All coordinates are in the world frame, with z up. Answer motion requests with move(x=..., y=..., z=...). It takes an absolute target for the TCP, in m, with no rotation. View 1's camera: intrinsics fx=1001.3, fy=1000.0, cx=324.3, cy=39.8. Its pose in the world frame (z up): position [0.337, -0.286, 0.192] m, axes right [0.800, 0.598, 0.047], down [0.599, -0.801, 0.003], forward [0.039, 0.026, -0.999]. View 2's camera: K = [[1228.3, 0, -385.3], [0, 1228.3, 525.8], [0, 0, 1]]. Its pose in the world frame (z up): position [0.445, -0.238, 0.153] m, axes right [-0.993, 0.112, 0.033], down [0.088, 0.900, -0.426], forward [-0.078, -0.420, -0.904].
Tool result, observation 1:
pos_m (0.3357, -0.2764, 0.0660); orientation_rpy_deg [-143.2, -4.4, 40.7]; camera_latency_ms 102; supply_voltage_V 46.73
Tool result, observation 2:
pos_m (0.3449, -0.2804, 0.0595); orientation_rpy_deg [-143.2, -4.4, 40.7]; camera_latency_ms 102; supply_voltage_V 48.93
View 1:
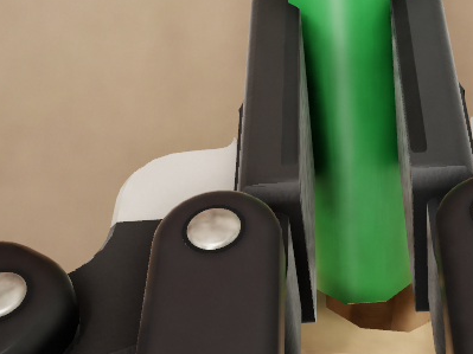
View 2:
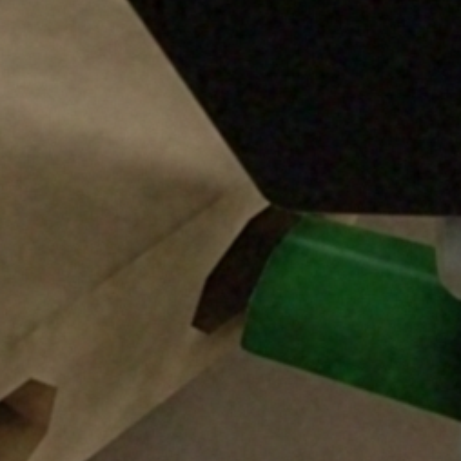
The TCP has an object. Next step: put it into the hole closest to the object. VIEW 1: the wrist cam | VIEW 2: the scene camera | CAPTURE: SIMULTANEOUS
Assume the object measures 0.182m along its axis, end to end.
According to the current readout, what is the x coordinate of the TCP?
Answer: 0.3449 m
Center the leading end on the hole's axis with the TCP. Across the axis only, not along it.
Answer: move(x=0.3475, y=-0.2798, z=0.0624)
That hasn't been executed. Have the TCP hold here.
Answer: move(x=0.3449, y=-0.2804, z=0.0595)
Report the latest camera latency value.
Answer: 102 ms
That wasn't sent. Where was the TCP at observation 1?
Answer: (0.3357, -0.2764, 0.0660)
